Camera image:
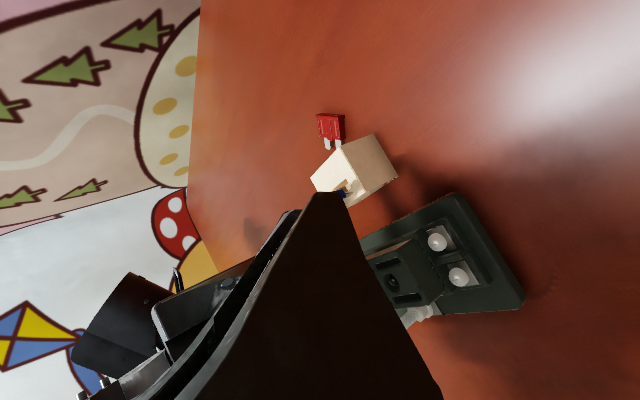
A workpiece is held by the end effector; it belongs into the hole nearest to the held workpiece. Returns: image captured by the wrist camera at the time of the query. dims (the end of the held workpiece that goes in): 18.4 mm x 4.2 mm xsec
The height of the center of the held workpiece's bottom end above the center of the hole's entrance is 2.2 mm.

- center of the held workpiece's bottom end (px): (346, 198)
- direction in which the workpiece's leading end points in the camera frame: [0.78, -0.21, 0.59]
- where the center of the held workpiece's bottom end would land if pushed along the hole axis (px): (349, 196)
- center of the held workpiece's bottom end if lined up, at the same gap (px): (335, 192)
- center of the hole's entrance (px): (339, 191)
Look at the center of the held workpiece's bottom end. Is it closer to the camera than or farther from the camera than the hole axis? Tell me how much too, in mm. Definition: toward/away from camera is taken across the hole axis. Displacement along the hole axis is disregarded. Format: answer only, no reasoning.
closer, 5.9 mm
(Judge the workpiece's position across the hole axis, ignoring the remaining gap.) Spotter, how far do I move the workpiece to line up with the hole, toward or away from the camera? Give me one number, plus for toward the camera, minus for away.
-5.9 mm
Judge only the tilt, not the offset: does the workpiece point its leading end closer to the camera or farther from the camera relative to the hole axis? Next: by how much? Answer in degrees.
farther, 5.6°
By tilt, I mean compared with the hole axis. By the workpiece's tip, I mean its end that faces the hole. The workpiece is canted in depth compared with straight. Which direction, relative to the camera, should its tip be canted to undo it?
Toward the camera
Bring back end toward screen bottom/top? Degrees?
Toward screen bottom, 7.8°
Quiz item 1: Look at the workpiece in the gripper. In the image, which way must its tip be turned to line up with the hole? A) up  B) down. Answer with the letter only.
A
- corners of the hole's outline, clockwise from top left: (327, 193), (345, 178), (351, 188), (332, 202)
